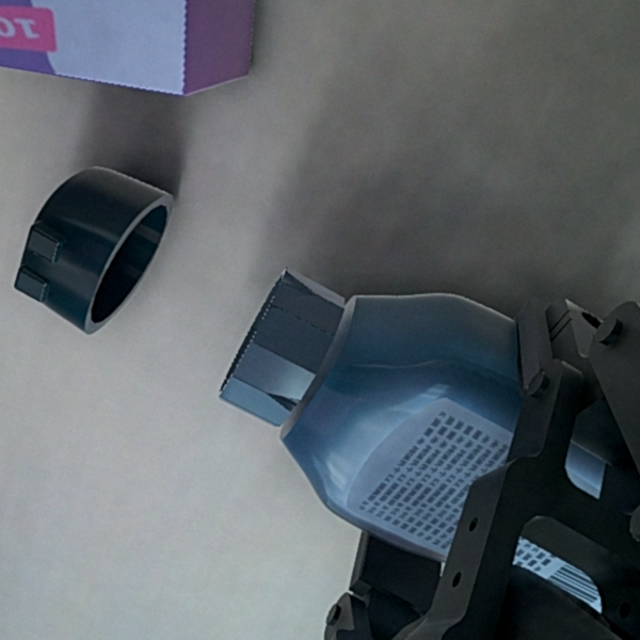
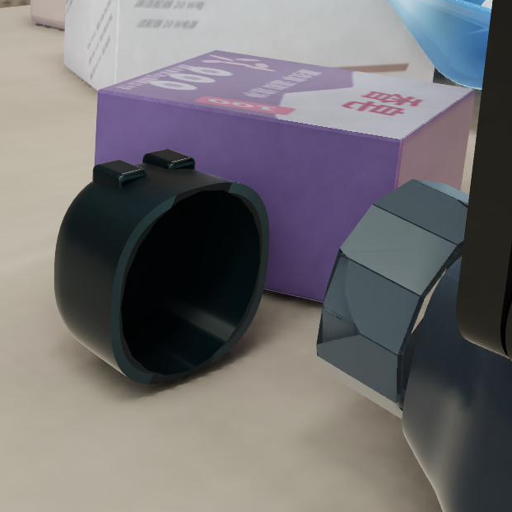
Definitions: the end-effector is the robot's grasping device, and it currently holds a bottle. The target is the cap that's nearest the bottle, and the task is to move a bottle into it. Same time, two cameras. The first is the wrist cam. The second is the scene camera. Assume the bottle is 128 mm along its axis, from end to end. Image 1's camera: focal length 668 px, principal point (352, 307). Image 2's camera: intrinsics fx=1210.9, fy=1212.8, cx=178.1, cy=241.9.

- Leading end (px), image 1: (250, 331)
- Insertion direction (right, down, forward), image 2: [-0.69, -0.30, 0.65]

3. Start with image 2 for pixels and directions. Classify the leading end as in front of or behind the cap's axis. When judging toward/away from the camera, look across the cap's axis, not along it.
Behind
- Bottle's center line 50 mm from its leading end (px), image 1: (428, 426)

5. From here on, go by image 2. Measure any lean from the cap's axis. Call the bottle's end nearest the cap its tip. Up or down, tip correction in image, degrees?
Down 5.1°

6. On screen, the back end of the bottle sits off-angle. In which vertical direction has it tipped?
Down
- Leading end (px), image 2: (388, 281)
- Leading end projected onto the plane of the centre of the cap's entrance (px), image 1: (118, 257)
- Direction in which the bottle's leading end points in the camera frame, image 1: [-0.86, -0.48, -0.16]
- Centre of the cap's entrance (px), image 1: (130, 264)
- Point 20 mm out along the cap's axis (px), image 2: (278, 322)
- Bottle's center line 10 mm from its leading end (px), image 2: (439, 307)
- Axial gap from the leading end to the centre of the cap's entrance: 35.5 mm
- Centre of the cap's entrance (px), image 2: (194, 283)
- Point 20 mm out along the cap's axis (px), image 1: (200, 302)
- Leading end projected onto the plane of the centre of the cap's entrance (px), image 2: (228, 217)
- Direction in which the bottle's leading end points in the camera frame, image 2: [-0.66, -0.38, 0.64]
